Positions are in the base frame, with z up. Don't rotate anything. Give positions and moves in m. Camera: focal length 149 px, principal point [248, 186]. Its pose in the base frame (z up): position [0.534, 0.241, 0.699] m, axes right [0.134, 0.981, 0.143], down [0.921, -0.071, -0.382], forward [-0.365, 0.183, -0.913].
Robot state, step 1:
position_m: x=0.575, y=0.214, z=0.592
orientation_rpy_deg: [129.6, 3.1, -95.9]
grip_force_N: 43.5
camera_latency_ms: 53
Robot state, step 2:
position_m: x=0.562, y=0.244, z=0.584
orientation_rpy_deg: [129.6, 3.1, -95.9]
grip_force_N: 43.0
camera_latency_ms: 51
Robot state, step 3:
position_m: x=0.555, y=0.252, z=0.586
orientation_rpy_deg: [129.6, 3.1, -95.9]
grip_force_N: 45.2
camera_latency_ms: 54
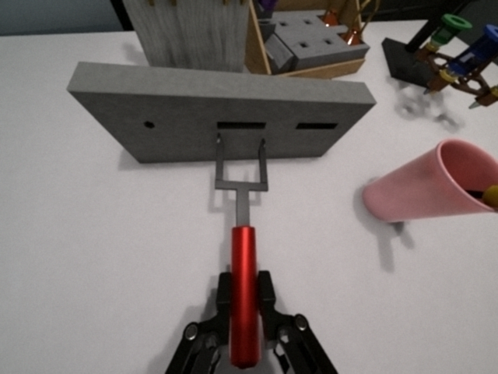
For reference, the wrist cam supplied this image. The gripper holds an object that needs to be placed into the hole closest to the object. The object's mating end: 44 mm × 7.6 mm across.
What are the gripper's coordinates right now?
x=0.555, y=0.252, z=0.586

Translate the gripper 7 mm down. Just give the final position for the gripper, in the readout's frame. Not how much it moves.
x=0.555, y=0.252, z=0.579

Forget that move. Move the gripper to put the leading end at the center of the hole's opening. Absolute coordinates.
x=0.548, y=0.253, z=0.592

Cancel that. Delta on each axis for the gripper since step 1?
x=-0.020, y=0.038, z=-0.006
